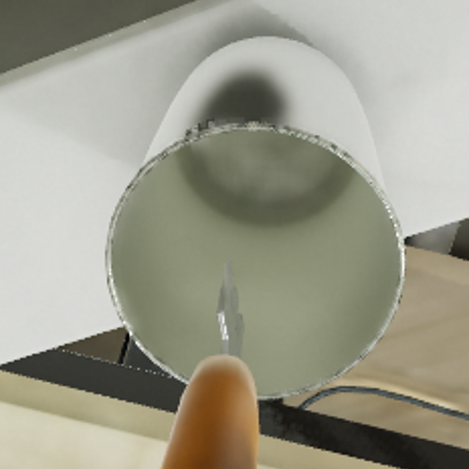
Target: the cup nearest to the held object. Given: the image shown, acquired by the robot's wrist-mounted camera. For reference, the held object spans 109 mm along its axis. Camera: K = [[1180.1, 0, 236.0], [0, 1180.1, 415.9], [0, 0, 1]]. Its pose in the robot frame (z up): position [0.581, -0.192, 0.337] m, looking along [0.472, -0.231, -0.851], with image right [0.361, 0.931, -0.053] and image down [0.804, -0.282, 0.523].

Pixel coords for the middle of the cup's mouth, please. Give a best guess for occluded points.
[254, 271]
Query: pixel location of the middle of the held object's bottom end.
[235, 293]
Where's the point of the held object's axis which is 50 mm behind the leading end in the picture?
[214, 421]
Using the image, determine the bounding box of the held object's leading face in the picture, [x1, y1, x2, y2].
[225, 258, 244, 327]
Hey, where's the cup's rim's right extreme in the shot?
[397, 287]
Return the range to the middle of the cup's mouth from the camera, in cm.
26.2 cm
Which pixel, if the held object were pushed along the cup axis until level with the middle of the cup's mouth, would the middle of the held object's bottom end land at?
[240, 248]
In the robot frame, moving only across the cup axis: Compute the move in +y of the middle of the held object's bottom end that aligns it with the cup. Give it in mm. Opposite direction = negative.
1
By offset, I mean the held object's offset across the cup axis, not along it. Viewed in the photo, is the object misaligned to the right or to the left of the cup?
Left
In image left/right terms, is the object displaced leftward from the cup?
Yes
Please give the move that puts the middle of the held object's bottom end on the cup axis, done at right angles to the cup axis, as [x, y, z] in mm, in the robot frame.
[6.0, 0.9, 0.0]
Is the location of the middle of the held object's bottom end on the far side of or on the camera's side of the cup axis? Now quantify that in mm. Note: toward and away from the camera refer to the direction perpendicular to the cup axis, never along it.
camera's side, 5 mm
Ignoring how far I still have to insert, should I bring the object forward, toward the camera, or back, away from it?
I should bring it back.
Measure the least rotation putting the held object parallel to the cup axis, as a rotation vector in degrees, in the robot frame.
[-1, 1, 0]
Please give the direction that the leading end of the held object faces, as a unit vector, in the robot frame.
[0.01, 0.01, -1.00]
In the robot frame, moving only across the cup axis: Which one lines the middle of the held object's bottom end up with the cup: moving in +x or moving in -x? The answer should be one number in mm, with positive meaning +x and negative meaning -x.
6
